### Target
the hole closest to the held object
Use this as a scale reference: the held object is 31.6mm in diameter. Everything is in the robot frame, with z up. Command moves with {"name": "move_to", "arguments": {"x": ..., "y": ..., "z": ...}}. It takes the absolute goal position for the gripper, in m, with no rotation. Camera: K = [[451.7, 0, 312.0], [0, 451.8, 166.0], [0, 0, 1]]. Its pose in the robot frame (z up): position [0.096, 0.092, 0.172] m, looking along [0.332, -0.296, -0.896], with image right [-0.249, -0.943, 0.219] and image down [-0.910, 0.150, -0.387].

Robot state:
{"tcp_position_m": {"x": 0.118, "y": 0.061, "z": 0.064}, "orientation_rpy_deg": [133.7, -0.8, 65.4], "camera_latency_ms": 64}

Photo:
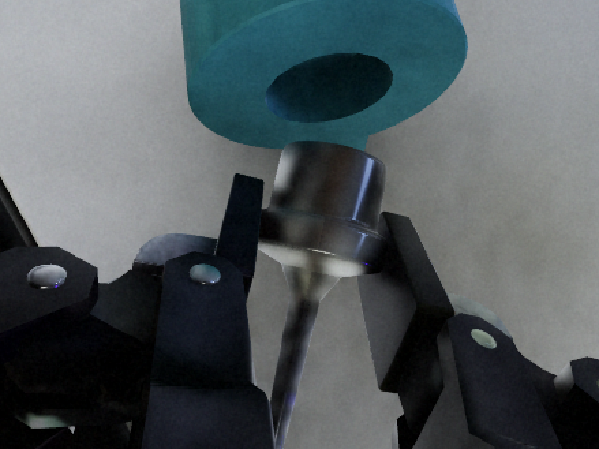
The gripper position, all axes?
{"x": 0.118, "y": 0.061, "z": 0.064}
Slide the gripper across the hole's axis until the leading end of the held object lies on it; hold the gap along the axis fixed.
{"name": "move_to", "arguments": {"x": 0.118, "y": 0.057, "z": 0.060}}
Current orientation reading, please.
[133.7, -0.8, 65.4]
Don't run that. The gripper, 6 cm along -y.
{"name": "move_to", "arguments": {"x": 0.118, "y": 0.001, "z": 0.064}}
